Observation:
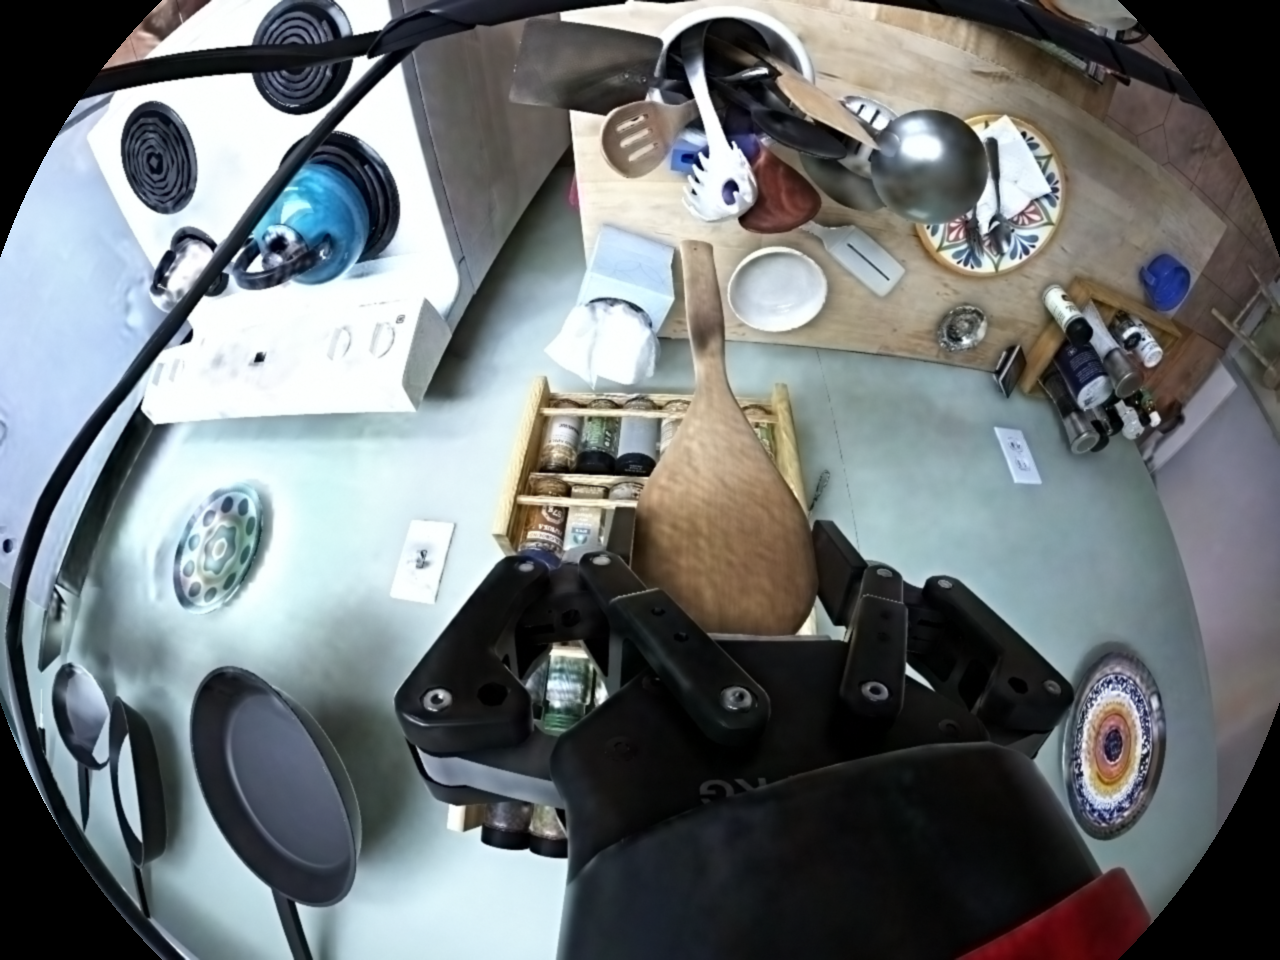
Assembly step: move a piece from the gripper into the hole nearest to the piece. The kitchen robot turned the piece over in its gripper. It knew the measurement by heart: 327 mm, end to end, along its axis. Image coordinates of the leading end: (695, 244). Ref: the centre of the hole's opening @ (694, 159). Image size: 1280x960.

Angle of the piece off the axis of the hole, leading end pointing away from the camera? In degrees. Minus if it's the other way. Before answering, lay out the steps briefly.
If it were straight, the piece would be seen about 29° from end-on
It's seen about 20° from end-on
Its tail end leans 29 - 20 = 9° nearer to the camera, so its leading end points further from the camera
=> +9
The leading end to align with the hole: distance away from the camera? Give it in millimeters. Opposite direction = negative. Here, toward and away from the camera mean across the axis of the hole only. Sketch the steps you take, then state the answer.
Leading end at (695, 244), hole at (694, 159)
Gap along the axis ≈ 223.5 mm
Pushed straight in, it lands at (691, 161)
Its miss has a component of 1.5 px further from the camera
Scale that way ≈ 0.74 px/mm
Offset = 1.5 / 0.74 = 2.0 mm
=> -2.0
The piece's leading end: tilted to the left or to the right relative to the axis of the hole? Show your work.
Leading end at (695, 244)
50 mm back along its center line: (698, 267)
If it were straight, that would be at (697, 276)
The difference has a component of 1.8 px to the right
At about 1.37 px/mm, that's 1.8 / 1.37 = 1.3 mm
Its tail end leans asin(1.3 / 50) = 1° that way, so its leading end points to the left
=> Left
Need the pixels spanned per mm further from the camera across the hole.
0.7
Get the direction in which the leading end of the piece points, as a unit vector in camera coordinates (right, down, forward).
[0.06, -0.75, 0.65]
